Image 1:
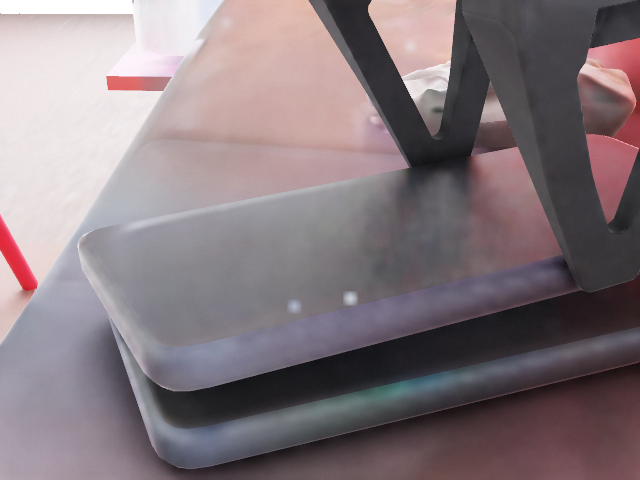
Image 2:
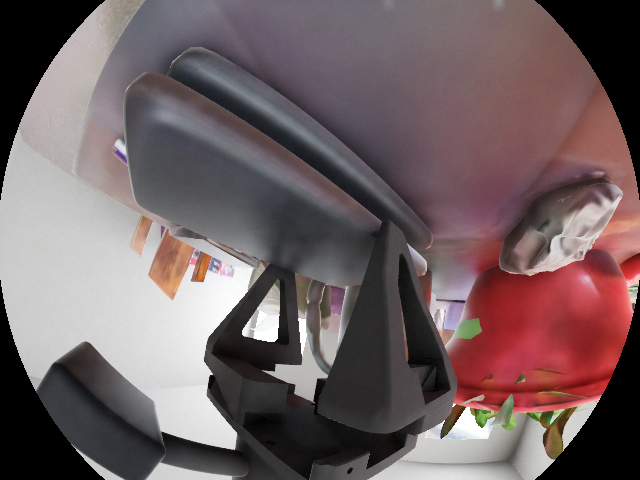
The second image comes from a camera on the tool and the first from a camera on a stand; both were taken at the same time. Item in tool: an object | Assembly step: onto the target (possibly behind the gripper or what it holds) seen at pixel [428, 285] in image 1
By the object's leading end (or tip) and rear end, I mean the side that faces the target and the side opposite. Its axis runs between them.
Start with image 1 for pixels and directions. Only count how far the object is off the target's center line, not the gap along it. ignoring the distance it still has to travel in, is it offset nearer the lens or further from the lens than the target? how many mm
nearer the lens, 6.0 mm
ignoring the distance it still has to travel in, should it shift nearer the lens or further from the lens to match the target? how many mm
further from the lens, 6.0 mm
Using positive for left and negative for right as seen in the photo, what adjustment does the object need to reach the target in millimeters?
-3.2 mm
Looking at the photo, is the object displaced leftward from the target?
Yes
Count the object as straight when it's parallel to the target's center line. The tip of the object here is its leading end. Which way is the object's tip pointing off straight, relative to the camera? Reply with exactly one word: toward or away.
toward
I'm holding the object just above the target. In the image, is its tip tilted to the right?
Yes
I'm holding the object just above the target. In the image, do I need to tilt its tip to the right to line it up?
No
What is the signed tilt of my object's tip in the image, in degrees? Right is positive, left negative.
4°
